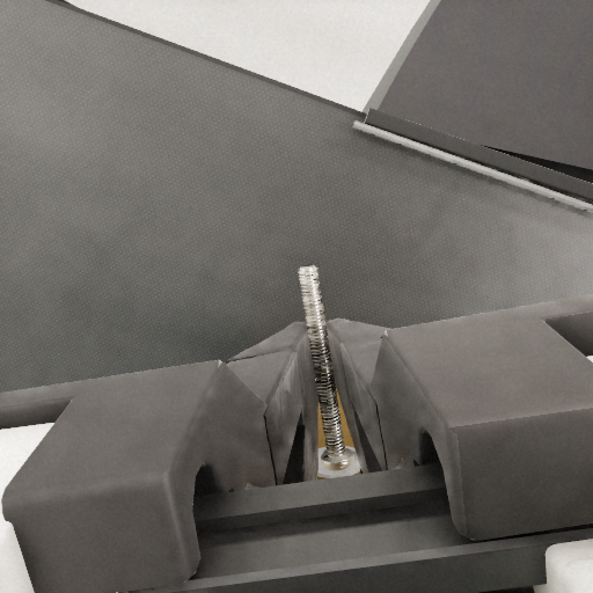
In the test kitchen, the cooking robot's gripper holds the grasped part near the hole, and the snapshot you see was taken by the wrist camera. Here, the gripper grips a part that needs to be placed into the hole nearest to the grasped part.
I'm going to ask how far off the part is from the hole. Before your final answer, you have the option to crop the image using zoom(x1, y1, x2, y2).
zoom(190, 300, 420, 530)
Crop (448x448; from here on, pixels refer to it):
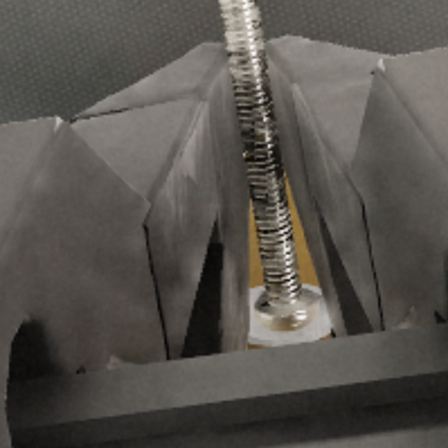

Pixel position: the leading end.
(288, 324)

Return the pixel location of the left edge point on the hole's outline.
(230, 316)

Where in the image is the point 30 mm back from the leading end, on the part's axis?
(246, 53)

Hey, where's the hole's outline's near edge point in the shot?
(284, 340)

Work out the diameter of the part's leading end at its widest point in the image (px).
65 px

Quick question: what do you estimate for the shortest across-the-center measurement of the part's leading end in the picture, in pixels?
28 px

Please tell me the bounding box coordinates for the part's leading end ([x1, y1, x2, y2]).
[256, 309, 321, 339]

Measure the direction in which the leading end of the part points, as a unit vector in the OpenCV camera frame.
[0.16, 0.98, 0.15]

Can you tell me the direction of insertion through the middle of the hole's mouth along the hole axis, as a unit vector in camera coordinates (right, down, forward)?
[0.08, 0.97, 0.24]

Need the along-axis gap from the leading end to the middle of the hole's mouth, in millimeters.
1.8 mm

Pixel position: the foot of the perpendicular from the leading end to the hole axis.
(281, 298)

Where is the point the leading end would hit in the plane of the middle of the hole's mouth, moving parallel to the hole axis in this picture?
(290, 338)

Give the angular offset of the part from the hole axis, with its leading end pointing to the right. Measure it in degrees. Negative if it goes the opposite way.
4.3

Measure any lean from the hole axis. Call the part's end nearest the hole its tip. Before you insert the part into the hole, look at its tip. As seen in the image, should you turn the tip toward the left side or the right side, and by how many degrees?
The left side, 4.3 degrees

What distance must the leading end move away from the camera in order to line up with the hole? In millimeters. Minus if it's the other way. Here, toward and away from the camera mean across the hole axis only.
5.6

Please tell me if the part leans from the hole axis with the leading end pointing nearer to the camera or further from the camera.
nearer

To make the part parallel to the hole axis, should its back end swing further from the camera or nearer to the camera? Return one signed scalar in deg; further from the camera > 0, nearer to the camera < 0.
-4.8
